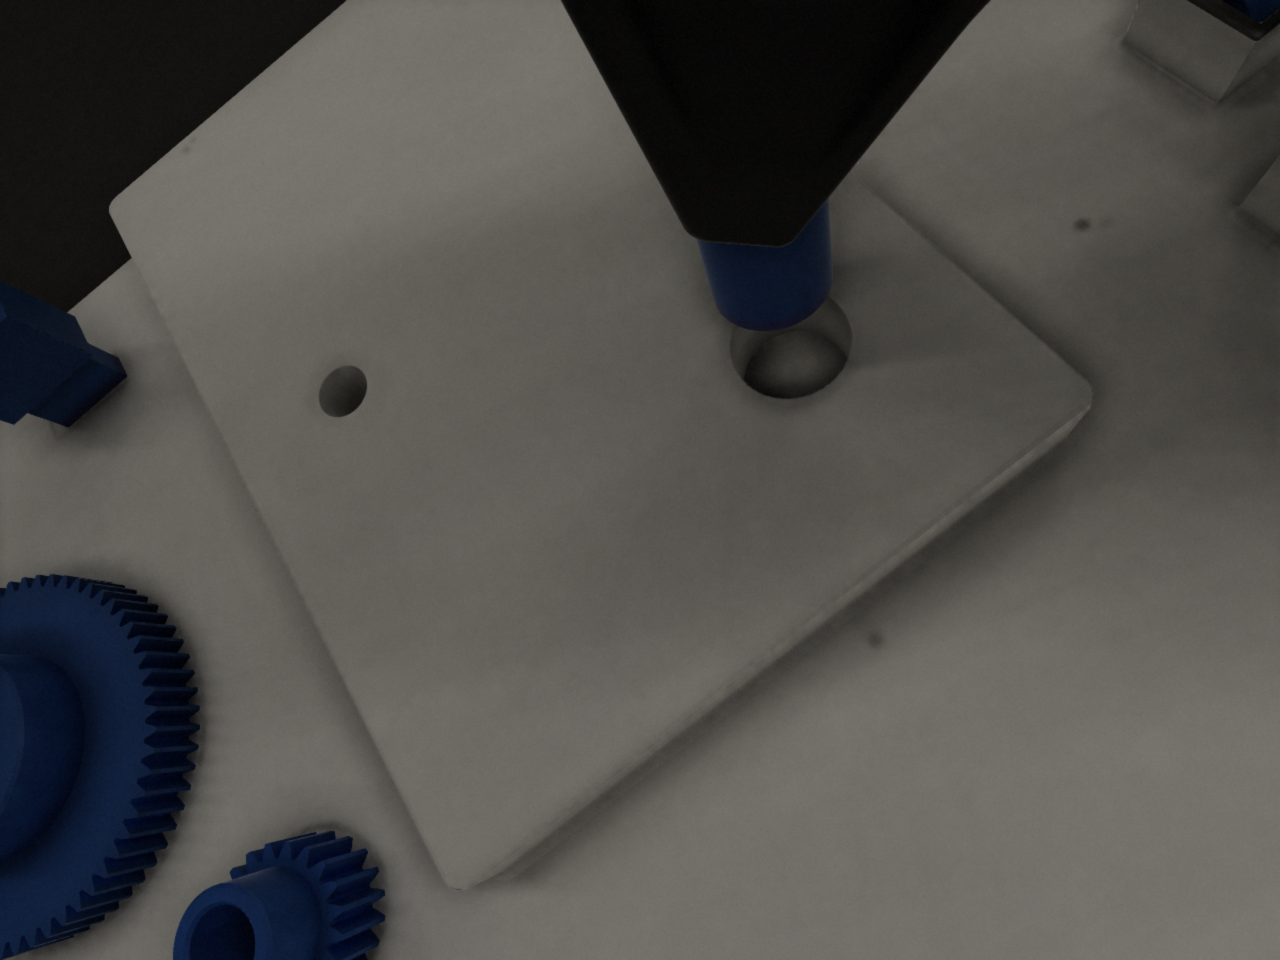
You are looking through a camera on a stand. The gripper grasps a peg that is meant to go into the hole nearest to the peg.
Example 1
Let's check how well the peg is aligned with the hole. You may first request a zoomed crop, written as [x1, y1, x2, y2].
[640, 150, 950, 460]
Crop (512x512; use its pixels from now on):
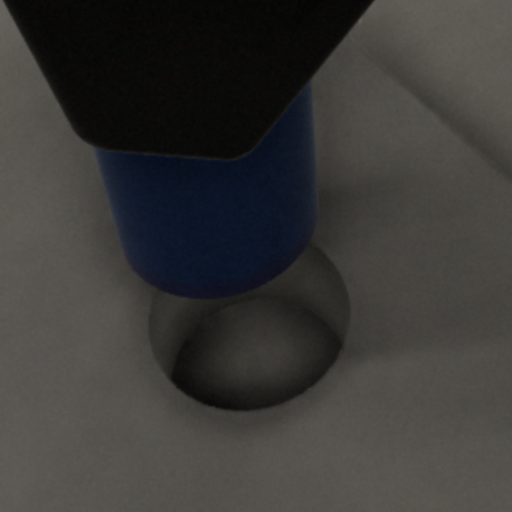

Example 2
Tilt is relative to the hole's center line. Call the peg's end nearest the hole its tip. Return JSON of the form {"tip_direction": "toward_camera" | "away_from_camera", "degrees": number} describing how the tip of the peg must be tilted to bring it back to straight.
{"tip_direction": "away_from_camera", "degrees": 9}

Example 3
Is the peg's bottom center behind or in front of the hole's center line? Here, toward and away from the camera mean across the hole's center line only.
behind

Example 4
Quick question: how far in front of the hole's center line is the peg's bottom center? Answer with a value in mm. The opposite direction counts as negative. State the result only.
-5.0
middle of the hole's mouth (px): (247, 317)
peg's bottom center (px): (217, 219)
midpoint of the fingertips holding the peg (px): (117, 56)
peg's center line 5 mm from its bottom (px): (209, 178)
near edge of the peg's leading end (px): (233, 300)
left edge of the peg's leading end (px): (120, 242)
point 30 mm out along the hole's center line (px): (208, 113)
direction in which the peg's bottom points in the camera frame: [0.27, 0.40, 0.88]
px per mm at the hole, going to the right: 12.0
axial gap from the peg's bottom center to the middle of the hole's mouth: 8.4 mm
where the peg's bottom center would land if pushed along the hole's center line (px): (227, 268)
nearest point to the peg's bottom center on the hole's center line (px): (238, 271)
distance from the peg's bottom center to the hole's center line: 5.0 mm
